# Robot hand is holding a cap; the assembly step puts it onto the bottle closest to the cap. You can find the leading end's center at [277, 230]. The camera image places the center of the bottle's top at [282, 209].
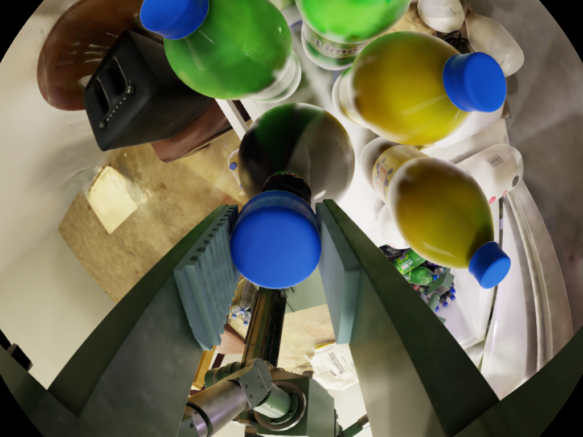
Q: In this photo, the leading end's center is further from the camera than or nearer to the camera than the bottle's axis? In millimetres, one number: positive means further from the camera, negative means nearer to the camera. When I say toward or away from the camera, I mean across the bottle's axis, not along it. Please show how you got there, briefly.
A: Leading end at [277, 230], bottle at [282, 209]
Gap along the axis ≈ 19.1 mm
Pushed straight on, it lands at [283, 209]
Its miss has a component of 0.0 px further from the camera
Scale that way ≈ 1.97 px/mm
Offset = 0.0 / 1.97 = 0.0 mm
Answer: 0.0
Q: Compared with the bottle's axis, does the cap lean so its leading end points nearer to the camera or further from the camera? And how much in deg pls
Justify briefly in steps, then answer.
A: Leading end at [277, 230]
10 mm back along its center line: [276, 241]
If it were straight, that would be at [273, 245]
The difference has a component of 4.1 px nearer to the camera
At about 2.38 px/mm, that's 4.1 / 2.38 = 1.7 mm
Its rear end leans asin(1.7 / 10) = 10° that way, so its leading end points further from the camera
Answer: Further, 10°
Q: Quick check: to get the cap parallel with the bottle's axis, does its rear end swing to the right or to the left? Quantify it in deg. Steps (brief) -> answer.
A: Leading end at [277, 230]
10 mm back along its center line: [276, 241]
If it were straight, that would be at [273, 245]
The difference has a component of 1.9 px to the right
At about 2.91 px/mm, that's 1.9 / 2.91 = 0.7 mm
Its rear end leans asin(0.7 / 10) = 4° that way, so its leading end points to the left
Answer: Left, 4°
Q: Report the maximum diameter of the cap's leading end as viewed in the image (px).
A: 81 px
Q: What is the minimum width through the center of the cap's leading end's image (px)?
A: 75 px
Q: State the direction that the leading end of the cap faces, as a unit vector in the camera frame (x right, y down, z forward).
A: [-0.02, -0.33, 0.94]
